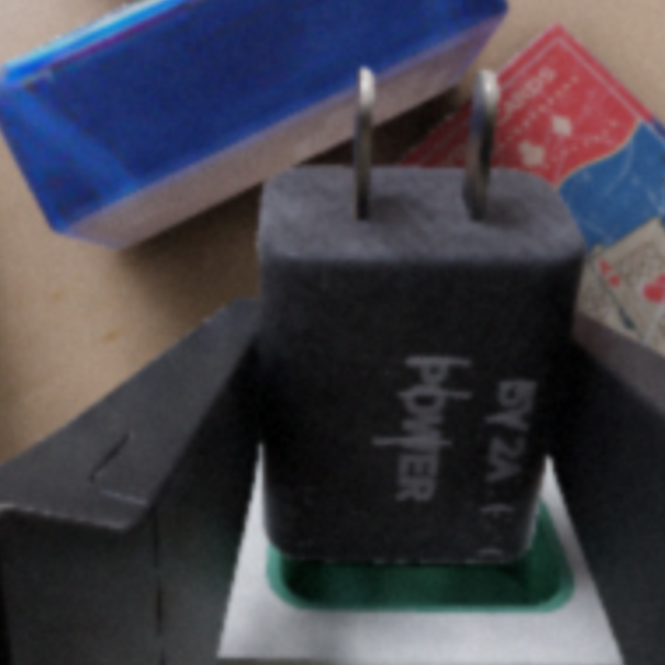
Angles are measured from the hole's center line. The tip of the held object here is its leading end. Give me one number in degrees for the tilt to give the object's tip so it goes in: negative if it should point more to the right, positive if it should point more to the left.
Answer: -2°

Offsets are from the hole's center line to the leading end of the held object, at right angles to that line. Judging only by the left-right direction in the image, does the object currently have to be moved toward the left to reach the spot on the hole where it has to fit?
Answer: No

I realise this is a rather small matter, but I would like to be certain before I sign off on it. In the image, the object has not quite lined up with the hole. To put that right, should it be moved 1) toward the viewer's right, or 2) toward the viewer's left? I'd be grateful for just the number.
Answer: 1

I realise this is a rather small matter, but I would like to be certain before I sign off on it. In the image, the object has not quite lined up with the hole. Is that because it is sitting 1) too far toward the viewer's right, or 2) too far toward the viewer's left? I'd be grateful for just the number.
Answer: 2

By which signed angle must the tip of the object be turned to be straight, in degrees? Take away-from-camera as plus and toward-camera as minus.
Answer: -8°
